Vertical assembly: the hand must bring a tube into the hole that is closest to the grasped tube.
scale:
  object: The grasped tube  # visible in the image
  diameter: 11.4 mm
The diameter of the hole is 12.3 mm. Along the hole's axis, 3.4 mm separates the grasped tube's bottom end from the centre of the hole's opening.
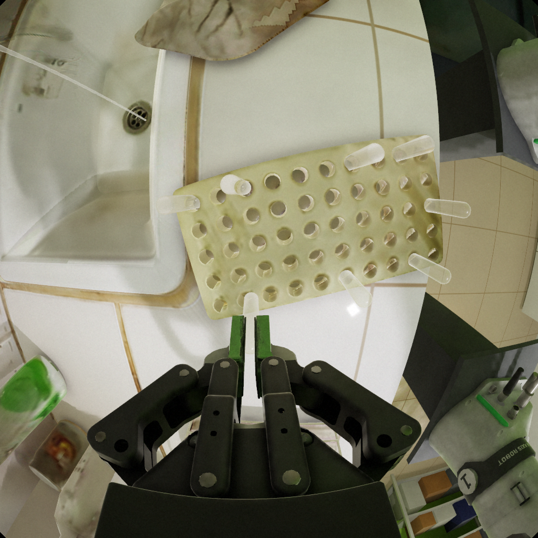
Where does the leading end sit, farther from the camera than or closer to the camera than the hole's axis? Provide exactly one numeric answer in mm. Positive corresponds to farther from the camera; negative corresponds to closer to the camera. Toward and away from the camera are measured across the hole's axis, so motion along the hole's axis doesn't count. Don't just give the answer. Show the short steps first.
Leading end at (251, 298), hole at (244, 300)
Gap along the axis ≈ 3.4 mm
Pushed straight in, it lands at (251, 297)
Its miss has a component of 5.4 px closer to the camera
Scale that way ≈ 1.13 px/mm
Offset = 5.4 / 1.13 = 4.8 mm
Answer: -4.8
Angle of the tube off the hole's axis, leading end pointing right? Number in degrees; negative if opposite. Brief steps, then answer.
Leading end at (251, 298)
50 mm back along its center line: (250, 330)
If it were straight, that would be at (244, 329)
The difference has a component of 6.1 px right
At about 1.61 px/mm, that's 6.1 / 1.61 = 3.8 mm
Its rear end leans asin(3.8 / 50) = 4° that way, so its leading end points left
Answer: -4
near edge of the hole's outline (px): (246, 294)
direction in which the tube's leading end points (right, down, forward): [-0.05, -0.29, 0.96]
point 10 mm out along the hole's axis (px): (243, 305)
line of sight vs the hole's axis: 24°
